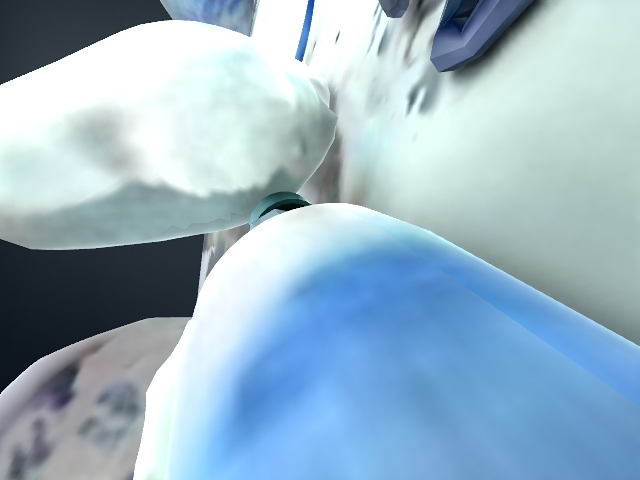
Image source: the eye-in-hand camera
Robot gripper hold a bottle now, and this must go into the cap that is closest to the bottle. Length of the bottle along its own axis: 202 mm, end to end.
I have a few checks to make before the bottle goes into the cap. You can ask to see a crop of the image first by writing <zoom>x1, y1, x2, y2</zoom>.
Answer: <zoom>120, 150, 450, 480</zoom>
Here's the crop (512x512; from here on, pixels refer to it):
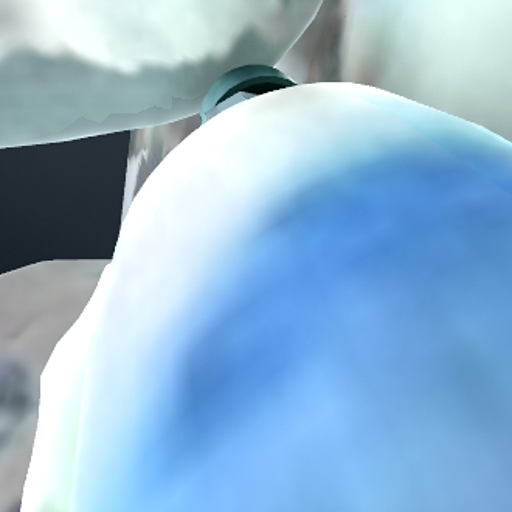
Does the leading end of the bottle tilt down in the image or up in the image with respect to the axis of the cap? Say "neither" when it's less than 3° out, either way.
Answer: neither
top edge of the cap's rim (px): (262, 82)
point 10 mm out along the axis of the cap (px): (274, 145)
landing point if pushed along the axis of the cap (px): (244, 135)
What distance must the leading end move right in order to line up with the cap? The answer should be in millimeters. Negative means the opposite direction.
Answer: 6.1
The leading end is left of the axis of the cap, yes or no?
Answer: yes
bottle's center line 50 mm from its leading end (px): (306, 248)
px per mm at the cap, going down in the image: 3.1
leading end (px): (246, 139)
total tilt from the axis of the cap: 1°
